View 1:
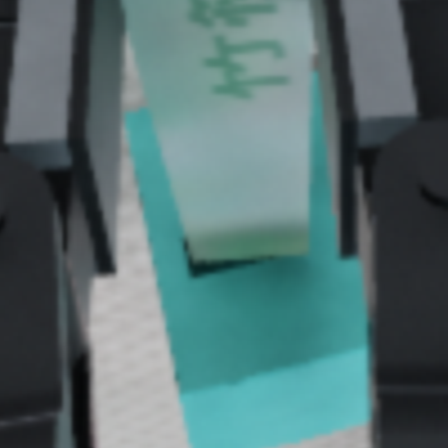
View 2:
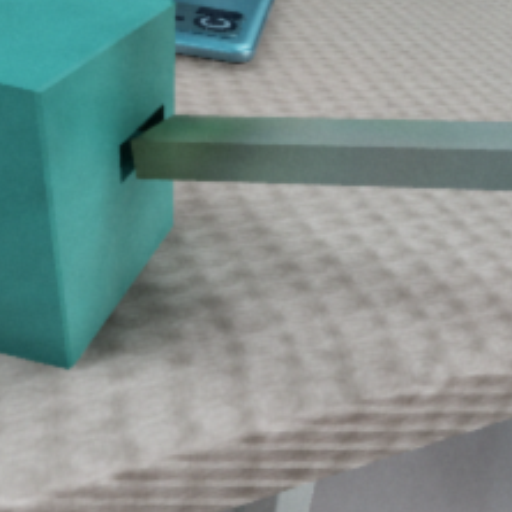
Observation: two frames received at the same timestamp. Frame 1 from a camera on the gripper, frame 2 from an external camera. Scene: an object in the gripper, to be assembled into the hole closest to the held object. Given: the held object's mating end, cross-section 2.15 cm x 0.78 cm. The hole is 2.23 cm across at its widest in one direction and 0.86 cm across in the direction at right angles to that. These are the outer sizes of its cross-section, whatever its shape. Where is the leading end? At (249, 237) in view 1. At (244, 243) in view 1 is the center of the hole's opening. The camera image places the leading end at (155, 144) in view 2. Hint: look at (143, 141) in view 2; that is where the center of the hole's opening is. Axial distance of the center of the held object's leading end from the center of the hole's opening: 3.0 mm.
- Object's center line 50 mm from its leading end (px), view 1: (239, 163)
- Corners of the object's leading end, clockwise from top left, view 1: (191, 221), (305, 212), (308, 254), (192, 263)
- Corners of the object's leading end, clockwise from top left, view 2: (130, 140), (171, 114), (176, 148), (136, 179)
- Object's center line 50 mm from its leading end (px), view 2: (395, 151)
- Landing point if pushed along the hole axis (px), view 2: (141, 141)
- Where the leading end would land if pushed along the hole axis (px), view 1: (250, 244)

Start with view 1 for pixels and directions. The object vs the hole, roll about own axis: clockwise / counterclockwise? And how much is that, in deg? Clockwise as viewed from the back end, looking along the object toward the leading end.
Clockwise, 10 degrees

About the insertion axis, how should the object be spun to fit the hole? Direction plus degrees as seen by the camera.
CCW 10°

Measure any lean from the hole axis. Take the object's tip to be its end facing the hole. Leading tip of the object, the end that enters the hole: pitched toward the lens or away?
Away
